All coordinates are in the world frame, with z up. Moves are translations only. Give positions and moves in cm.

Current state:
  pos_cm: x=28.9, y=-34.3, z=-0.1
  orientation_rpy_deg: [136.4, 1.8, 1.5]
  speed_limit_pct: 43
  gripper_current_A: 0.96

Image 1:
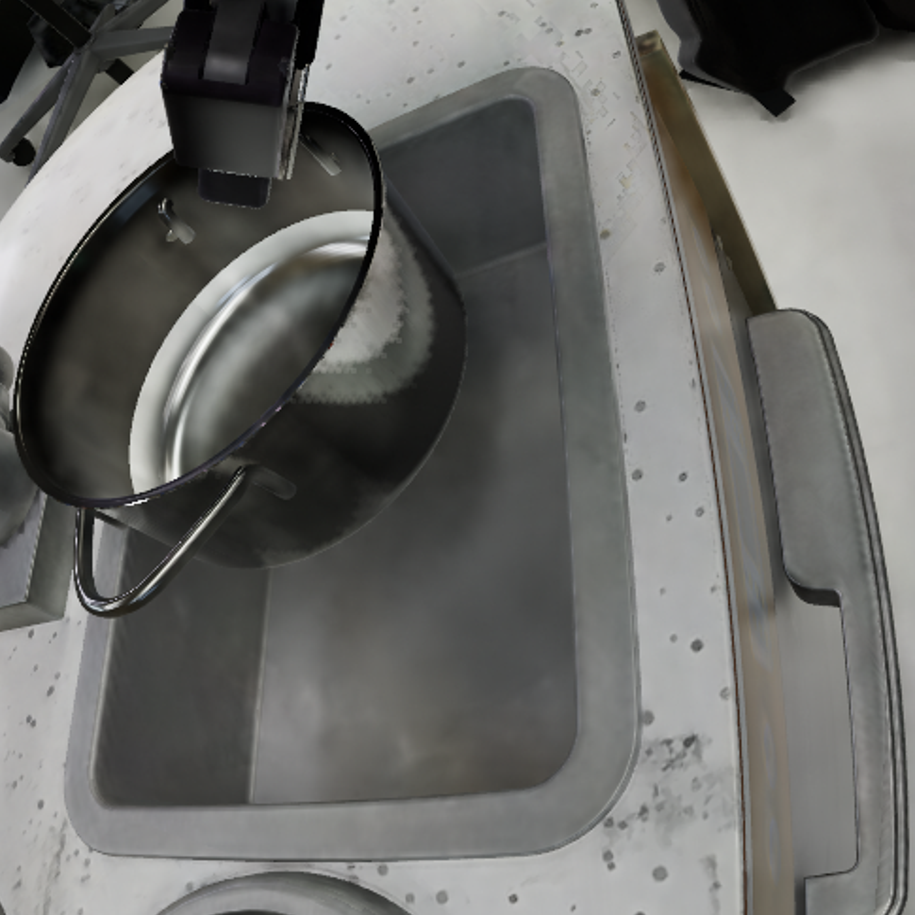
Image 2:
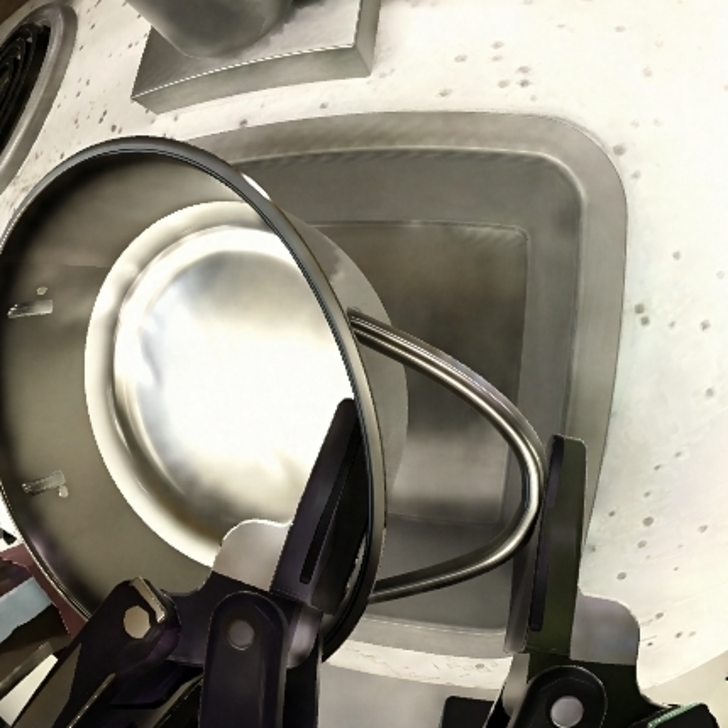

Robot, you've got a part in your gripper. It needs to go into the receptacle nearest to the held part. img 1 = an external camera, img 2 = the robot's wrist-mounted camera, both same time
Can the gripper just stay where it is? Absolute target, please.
x=28.9, y=-34.3, z=-0.1
